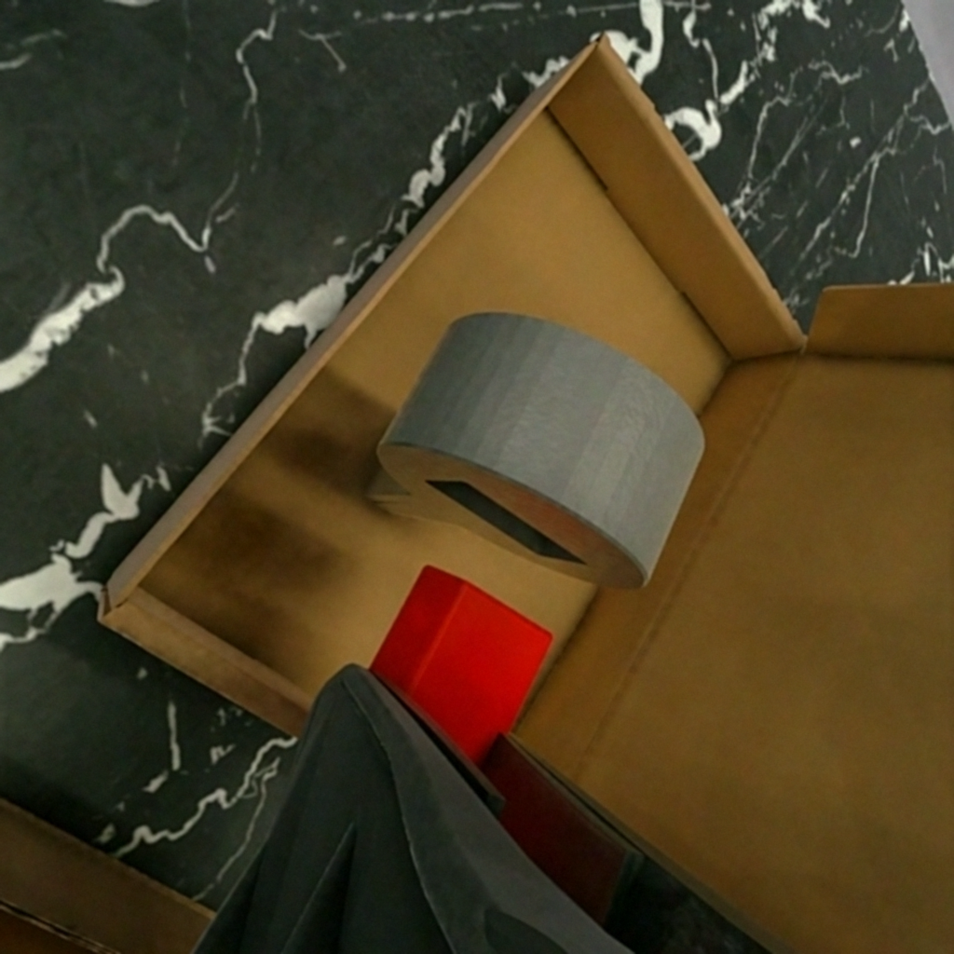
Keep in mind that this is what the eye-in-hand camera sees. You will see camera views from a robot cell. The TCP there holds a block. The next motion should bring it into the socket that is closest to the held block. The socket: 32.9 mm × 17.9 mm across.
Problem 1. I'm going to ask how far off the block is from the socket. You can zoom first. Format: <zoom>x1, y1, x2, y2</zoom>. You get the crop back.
<zoom>360, 400, 720, 760</zoom>
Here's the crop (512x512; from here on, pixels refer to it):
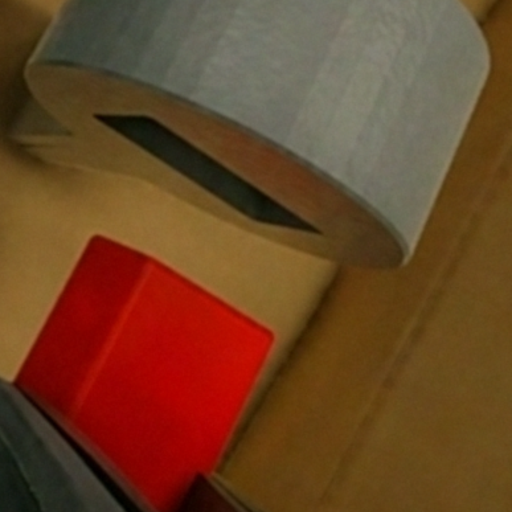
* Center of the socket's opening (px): (207, 174)
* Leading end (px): (188, 283)
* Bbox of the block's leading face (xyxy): [90, 229, 281, 335]
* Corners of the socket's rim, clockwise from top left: (88, 114), (149, 115), (328, 236), (253, 221)
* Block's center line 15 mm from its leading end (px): (138, 381)
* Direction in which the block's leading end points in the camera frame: [0.46, -0.86, 0.23]
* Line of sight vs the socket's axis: 78 deg
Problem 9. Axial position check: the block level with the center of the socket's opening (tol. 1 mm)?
No
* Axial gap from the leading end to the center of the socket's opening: 0.0141 m
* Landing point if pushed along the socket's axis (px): (230, 196)
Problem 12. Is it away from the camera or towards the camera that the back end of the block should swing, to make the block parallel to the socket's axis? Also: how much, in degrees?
1 deg towards
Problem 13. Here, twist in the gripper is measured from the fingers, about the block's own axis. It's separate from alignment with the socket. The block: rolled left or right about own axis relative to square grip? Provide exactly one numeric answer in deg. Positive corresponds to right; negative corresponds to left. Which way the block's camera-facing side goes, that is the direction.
11
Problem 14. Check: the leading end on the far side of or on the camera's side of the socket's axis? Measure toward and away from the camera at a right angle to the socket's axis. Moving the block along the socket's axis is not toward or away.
Far side
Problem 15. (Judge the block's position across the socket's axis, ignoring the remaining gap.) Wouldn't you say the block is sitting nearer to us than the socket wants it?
No
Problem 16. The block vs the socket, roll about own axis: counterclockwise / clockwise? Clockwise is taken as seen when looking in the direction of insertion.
Clockwise
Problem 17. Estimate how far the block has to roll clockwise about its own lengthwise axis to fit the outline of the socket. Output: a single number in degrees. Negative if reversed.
-11
